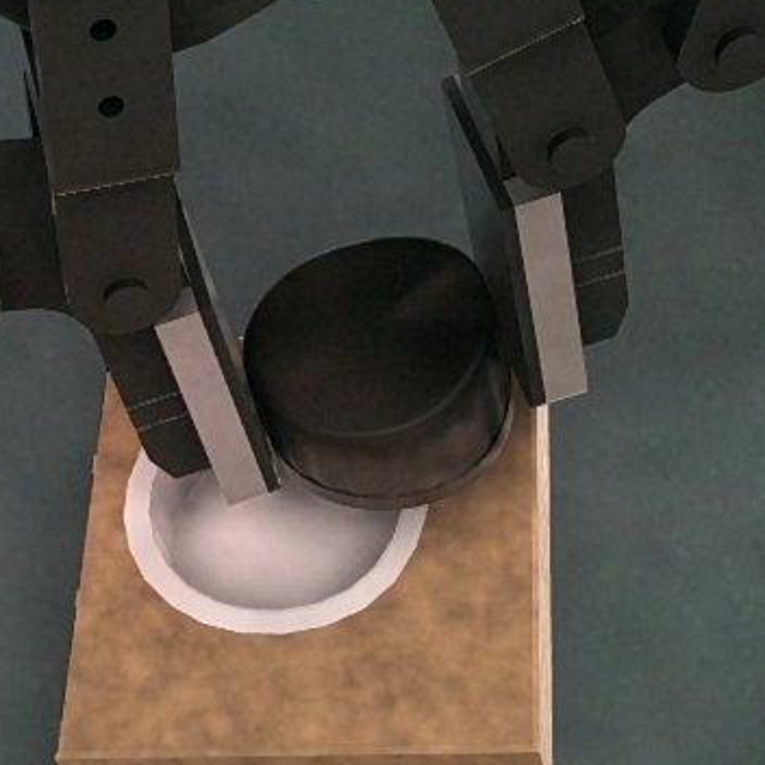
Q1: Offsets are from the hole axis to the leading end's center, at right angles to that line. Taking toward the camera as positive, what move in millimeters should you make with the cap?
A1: 4 mm
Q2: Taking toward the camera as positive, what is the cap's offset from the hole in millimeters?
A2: -4 mm
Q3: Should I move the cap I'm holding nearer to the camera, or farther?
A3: I should move it nearer.
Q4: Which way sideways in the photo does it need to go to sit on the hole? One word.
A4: left
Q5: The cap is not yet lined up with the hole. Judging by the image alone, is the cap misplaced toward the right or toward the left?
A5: Toward the right
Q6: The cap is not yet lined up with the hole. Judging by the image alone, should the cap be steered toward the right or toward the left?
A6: Toward the left
